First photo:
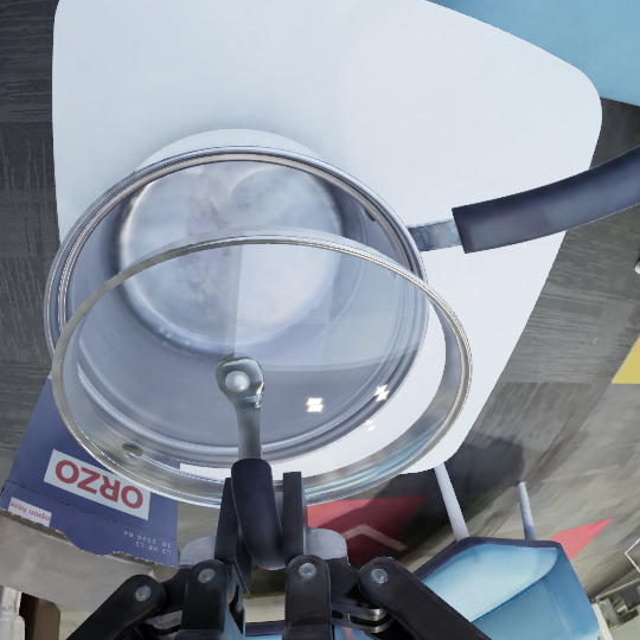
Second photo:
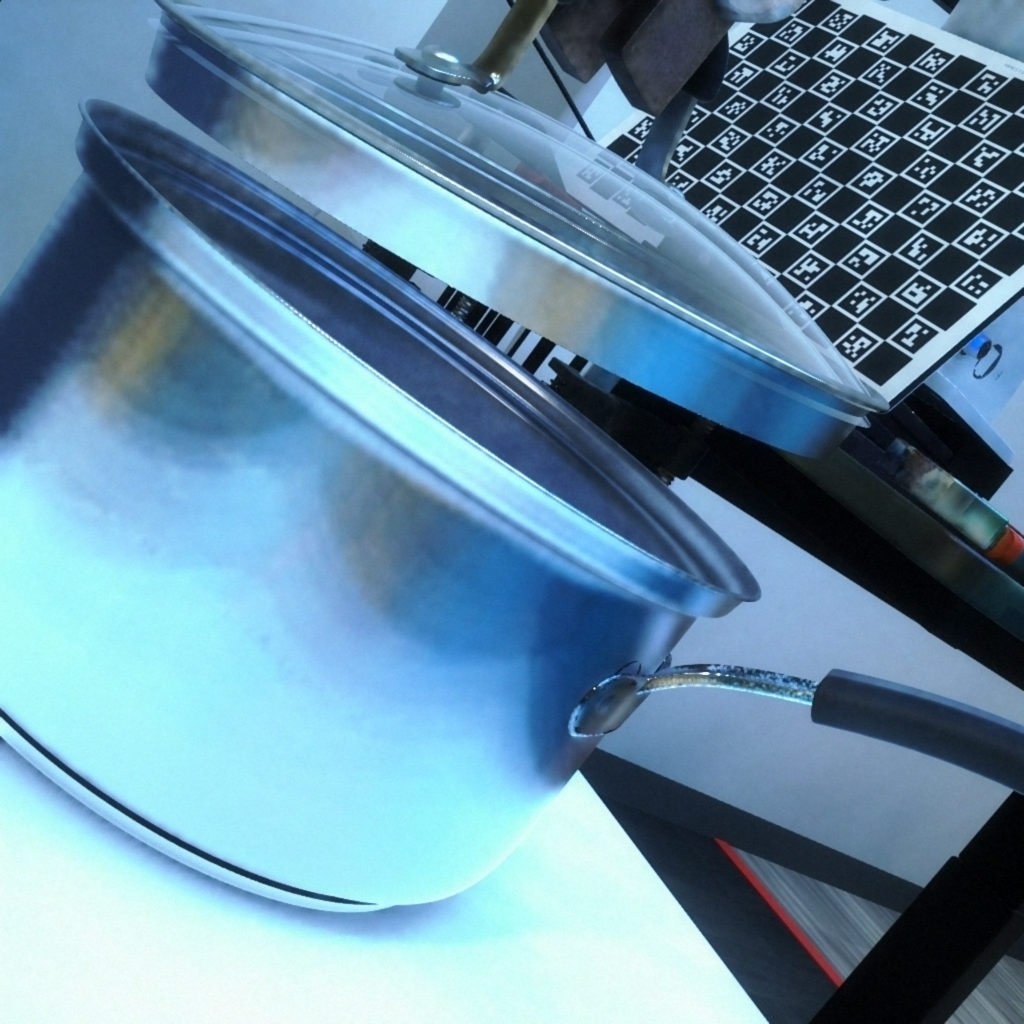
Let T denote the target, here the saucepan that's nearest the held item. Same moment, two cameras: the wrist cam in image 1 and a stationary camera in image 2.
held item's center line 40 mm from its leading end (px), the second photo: (592, 90)
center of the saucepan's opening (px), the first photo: (238, 346)
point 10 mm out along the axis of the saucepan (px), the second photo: (464, 309)
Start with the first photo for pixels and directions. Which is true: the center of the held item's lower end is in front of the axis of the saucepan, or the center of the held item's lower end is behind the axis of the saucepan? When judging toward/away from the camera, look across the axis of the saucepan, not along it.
behind
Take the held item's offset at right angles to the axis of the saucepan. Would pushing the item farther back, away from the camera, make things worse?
Yes
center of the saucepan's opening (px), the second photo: (437, 346)
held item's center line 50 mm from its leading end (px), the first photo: (266, 503)
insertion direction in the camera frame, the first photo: [-0.09, -0.61, 0.79]
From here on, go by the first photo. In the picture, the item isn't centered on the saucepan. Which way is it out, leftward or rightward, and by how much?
Rightward, 8.7 mm
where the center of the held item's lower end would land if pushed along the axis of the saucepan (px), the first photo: (259, 359)
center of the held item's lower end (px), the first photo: (262, 393)
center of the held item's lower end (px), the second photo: (497, 265)
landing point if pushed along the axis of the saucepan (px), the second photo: (435, 352)
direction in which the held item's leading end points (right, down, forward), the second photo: [-0.48, 0.85, 0.23]
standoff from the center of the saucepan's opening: 22.6 mm
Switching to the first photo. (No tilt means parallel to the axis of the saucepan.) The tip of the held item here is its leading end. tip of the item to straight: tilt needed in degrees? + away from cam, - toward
+7°
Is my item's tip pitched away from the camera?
No.
